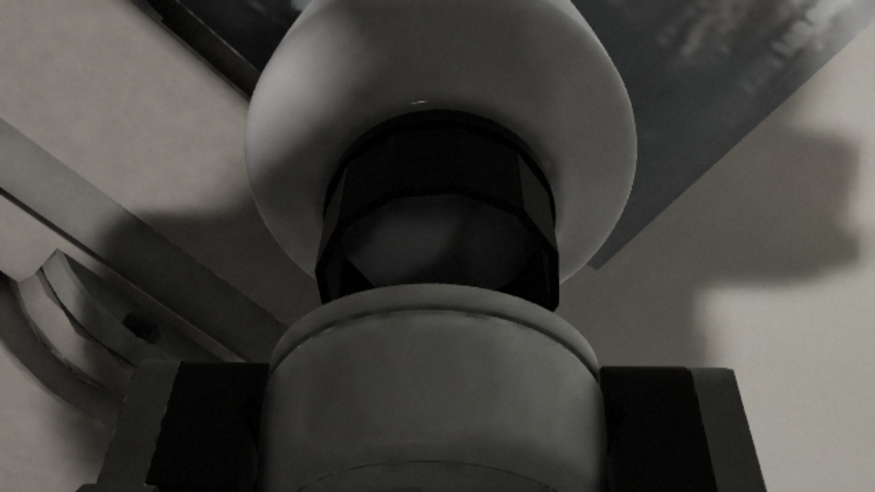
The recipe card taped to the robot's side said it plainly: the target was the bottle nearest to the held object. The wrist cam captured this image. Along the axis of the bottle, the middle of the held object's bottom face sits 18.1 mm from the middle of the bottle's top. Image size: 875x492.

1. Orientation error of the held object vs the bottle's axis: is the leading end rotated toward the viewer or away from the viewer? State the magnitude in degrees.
13° toward
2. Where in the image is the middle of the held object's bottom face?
(434, 381)
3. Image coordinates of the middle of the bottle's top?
(438, 287)
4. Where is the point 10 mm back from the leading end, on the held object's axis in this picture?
(432, 456)
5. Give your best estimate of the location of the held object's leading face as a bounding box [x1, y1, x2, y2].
[270, 280, 600, 457]
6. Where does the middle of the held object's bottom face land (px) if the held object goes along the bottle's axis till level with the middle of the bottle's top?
(436, 288)
